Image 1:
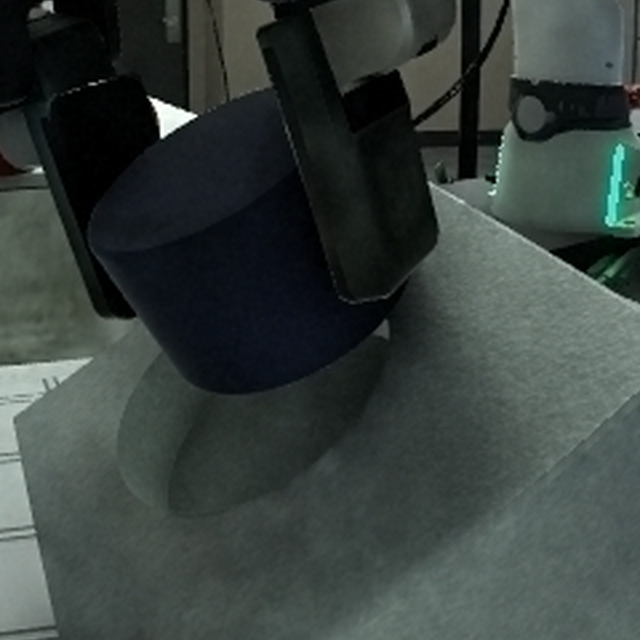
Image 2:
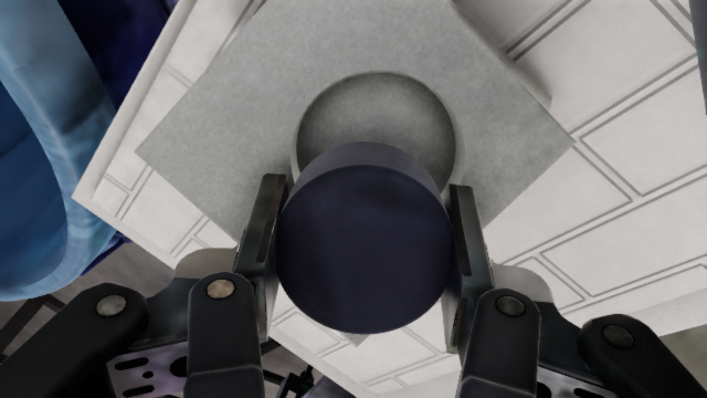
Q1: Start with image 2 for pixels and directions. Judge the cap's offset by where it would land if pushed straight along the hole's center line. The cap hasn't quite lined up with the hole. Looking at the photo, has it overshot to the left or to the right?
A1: It has overshot to the left.
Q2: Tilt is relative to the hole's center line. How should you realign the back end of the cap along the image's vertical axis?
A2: Tilt it up
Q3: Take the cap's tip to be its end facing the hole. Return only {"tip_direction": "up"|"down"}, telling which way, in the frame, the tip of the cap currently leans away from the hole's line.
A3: {"tip_direction": "up"}
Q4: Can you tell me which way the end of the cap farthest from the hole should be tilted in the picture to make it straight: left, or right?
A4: Right
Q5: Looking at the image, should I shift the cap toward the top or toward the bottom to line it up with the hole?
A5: Shift it toward the top of the image.
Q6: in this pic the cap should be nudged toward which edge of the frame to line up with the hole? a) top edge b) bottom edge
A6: a
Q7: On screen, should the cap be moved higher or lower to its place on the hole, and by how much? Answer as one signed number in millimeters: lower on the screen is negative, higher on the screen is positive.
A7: +15.5 mm
